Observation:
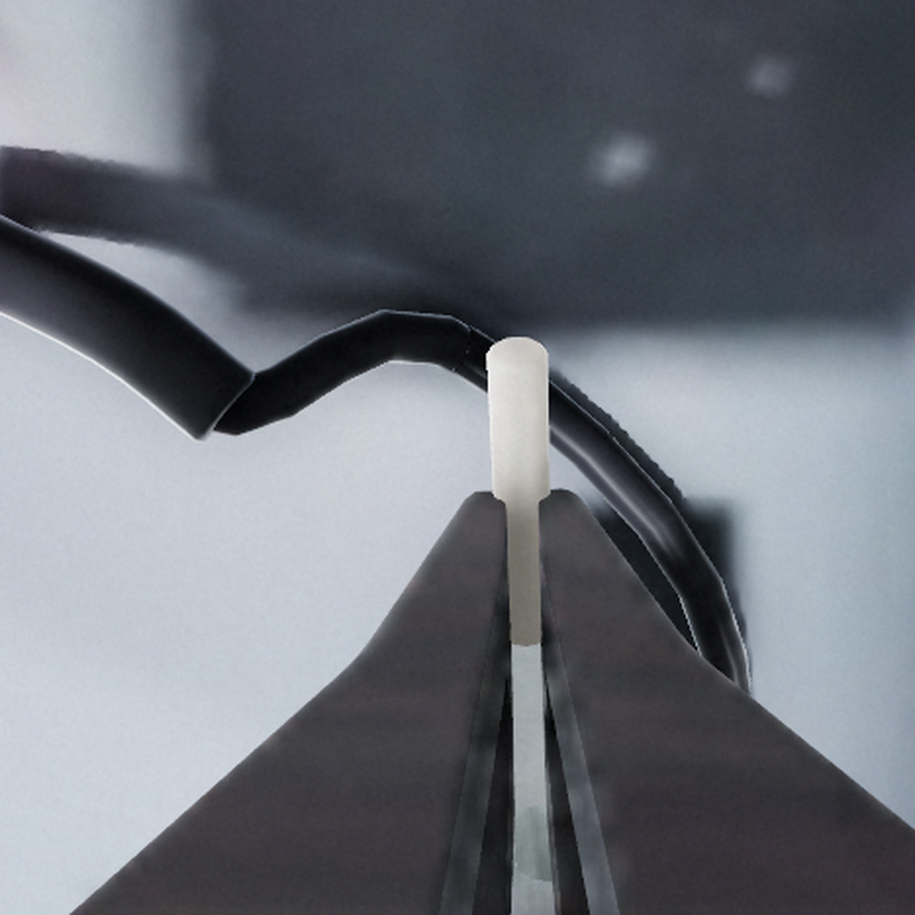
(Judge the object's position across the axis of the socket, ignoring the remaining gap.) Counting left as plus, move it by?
-1 mm
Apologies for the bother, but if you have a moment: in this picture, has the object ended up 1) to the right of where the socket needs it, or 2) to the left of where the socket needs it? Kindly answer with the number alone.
2
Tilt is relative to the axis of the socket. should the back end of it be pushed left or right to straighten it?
left
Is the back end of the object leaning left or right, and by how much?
Right, 3°
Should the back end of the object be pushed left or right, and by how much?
Left, 3°
